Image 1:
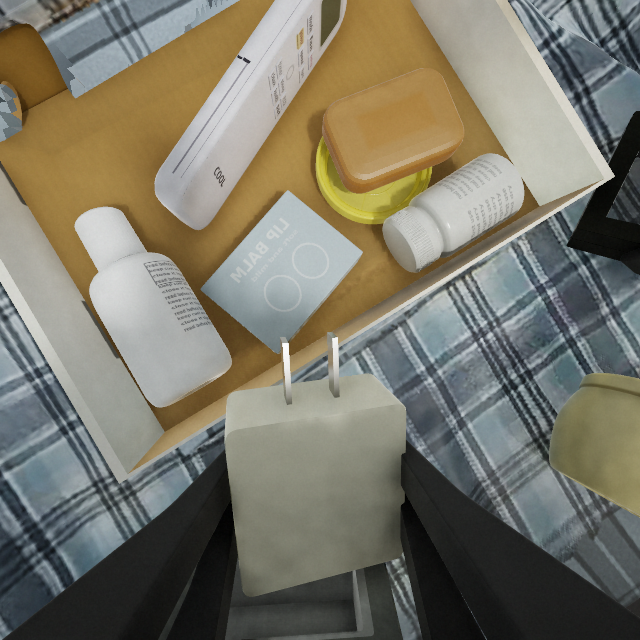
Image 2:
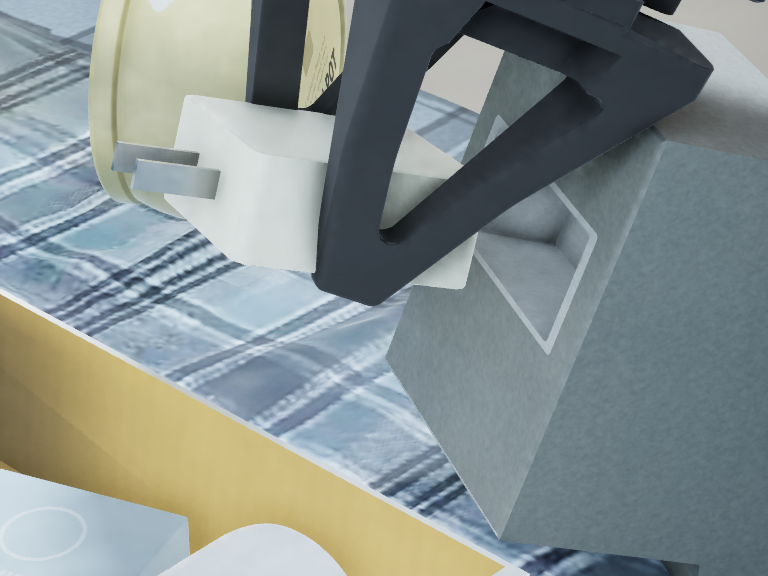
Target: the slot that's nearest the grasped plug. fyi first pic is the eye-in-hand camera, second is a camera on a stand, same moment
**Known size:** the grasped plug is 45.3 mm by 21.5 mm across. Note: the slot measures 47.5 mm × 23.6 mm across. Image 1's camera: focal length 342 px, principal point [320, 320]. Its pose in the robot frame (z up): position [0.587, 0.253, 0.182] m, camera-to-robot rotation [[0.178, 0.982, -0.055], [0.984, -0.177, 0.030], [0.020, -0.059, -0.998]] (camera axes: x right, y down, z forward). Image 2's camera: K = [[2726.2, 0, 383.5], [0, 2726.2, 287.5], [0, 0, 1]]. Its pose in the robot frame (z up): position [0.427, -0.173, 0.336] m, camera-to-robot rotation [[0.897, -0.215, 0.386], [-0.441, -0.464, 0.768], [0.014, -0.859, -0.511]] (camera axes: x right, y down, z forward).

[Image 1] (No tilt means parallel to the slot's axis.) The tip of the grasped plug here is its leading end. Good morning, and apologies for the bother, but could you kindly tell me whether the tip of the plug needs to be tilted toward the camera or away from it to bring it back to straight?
Away
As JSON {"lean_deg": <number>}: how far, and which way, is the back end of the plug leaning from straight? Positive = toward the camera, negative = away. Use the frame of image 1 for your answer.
{"lean_deg": -3}
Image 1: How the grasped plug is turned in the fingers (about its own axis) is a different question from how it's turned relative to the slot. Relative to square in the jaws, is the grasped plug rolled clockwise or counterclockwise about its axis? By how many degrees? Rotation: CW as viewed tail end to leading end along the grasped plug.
counterclockwise, 12°
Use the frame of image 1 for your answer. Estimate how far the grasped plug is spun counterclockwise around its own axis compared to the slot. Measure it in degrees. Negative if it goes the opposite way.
11
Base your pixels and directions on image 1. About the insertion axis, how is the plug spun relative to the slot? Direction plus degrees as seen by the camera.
CCW 11°
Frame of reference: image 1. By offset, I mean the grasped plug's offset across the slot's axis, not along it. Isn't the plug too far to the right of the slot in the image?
Yes
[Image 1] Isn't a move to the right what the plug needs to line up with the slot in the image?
No
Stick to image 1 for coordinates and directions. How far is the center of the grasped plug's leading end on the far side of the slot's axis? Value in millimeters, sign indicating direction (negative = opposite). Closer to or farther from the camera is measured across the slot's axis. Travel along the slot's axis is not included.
2.1
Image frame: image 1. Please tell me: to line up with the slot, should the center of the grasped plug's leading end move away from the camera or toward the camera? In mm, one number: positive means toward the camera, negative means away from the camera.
2.1
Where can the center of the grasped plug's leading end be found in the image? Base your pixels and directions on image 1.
[319, 545]
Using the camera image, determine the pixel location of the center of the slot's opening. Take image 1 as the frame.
[279, 591]
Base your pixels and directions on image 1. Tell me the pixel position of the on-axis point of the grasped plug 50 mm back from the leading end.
[311, 393]
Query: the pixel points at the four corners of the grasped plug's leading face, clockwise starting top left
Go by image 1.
[243, 533], [374, 504], [402, 559], [245, 600]
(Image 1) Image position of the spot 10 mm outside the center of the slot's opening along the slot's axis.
[277, 566]
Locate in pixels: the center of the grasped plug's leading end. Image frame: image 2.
[436, 205]
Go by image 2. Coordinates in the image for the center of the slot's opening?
[522, 231]
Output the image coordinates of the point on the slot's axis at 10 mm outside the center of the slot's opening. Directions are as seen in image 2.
[477, 223]
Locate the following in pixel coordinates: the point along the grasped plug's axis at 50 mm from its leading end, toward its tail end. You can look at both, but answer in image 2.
[201, 174]
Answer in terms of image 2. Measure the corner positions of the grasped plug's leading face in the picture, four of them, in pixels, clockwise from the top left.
[406, 124], [494, 184], [468, 291], [383, 225]
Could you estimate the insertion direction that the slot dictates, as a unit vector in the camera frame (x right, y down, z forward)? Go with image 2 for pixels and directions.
[0.89, 0.15, 0.44]
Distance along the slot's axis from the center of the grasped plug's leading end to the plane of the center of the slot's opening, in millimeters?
13.0 mm
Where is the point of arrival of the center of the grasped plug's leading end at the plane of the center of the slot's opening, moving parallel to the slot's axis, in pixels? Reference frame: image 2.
[493, 215]
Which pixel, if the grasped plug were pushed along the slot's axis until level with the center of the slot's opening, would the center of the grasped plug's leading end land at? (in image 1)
[320, 577]
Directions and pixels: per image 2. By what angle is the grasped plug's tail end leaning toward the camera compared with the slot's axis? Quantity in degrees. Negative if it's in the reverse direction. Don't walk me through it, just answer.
-1
